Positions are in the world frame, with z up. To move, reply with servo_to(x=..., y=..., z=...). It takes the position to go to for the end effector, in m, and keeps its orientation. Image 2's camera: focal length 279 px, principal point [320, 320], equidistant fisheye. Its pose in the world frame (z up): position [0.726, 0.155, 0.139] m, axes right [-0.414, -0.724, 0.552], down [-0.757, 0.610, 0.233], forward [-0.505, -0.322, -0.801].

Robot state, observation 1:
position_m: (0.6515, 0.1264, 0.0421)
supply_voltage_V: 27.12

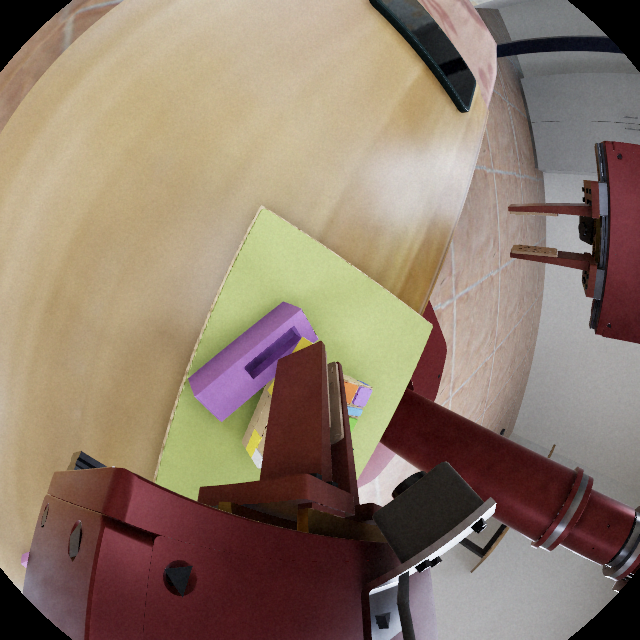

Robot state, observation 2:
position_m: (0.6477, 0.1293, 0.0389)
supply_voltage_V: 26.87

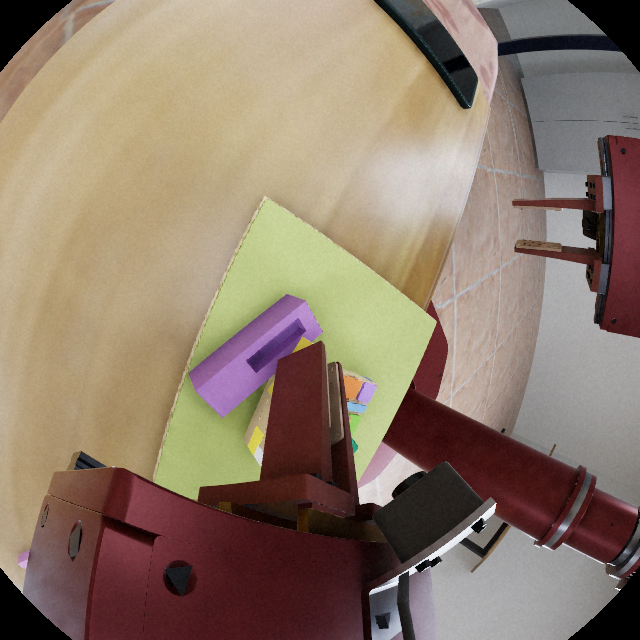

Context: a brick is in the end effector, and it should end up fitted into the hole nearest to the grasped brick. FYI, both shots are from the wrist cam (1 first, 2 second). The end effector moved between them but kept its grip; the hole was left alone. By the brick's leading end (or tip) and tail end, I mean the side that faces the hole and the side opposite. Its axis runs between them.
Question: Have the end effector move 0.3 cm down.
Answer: servo_to(x=0.6477, y=0.1293, z=0.0359)
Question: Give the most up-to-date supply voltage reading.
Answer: 26.87 V
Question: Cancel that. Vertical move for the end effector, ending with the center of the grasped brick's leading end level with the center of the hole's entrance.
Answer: servo_to(x=0.6477, y=0.1293, z=0.0353)
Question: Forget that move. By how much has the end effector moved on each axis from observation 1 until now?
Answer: (-0.0038, 0.0029, -0.0032)
